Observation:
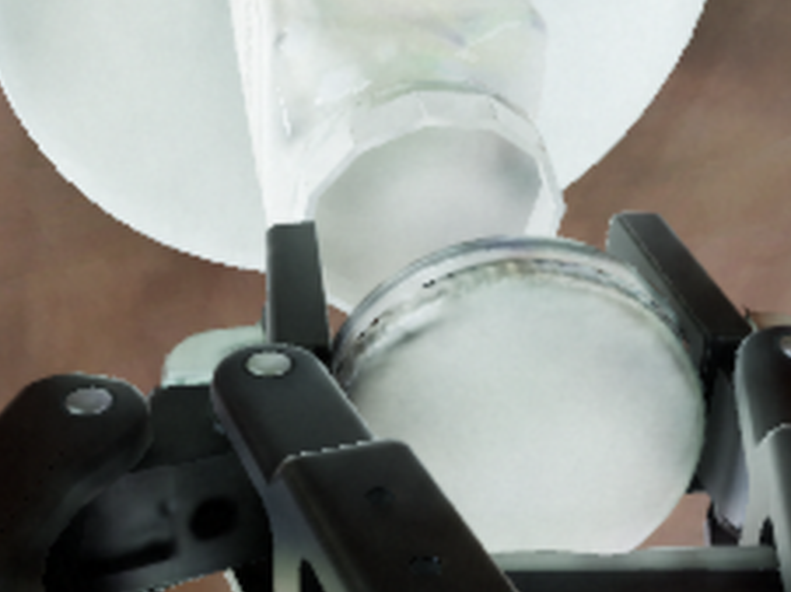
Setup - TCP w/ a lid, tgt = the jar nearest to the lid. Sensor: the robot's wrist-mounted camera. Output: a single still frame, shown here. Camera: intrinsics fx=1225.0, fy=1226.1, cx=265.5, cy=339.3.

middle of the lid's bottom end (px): (500, 403)
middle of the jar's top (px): (430, 230)
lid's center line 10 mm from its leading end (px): (516, 450)
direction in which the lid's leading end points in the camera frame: [-0.01, -0.48, 0.88]
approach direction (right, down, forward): [-0.10, -0.69, 0.72]
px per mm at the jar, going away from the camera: 5.3
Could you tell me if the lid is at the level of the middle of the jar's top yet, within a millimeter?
no
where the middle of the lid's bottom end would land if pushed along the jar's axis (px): (437, 211)
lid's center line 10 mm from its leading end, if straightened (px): (522, 467)
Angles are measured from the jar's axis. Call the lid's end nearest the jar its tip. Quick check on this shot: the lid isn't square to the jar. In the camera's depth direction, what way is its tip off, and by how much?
Away from the camera, 16°
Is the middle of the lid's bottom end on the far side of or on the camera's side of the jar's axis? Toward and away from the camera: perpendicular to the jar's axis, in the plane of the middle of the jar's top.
camera's side
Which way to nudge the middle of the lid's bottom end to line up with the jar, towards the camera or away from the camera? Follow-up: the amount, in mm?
3 mm away
